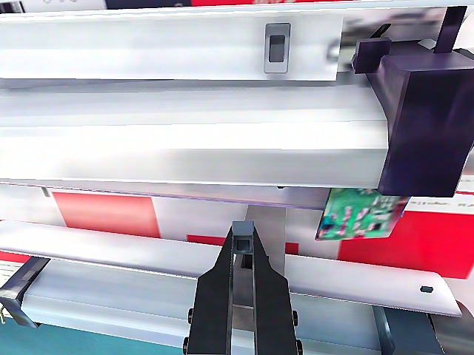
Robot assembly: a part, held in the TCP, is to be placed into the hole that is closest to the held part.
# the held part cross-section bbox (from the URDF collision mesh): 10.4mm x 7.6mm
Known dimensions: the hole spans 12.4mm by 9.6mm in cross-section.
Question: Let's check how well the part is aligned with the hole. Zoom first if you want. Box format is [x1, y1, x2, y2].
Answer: [200, 170, 310, 280]
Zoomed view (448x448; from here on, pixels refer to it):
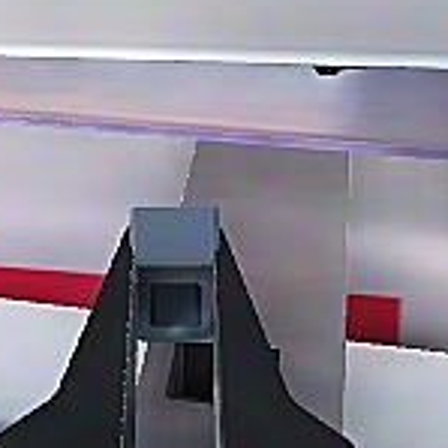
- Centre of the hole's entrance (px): (223,373)
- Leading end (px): (176,316)
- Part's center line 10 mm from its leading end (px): (175,276)
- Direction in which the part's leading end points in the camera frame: [0.03, 0.68, 0.74]
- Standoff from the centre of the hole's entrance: 10.9 mm
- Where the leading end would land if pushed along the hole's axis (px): (176,377)
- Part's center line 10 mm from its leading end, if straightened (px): (176,256)
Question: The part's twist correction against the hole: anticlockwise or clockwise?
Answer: The twist correction is clockwise.
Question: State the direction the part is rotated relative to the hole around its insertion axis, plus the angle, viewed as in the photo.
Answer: counterclockwise, 9°
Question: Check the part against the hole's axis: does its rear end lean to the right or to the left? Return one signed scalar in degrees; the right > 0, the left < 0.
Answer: 0
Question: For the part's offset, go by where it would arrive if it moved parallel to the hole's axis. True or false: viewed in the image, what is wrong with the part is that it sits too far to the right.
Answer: False
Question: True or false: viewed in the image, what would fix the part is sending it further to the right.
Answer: True
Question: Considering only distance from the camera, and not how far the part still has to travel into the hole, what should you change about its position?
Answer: Move it farther from the camera
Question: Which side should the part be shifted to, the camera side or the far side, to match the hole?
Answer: The far side, 1.0 mm.
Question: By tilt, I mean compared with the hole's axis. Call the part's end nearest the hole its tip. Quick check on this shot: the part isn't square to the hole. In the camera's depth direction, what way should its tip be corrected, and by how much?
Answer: Toward the camera, 19°
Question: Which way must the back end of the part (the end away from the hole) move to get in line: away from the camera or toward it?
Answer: Away from the camera
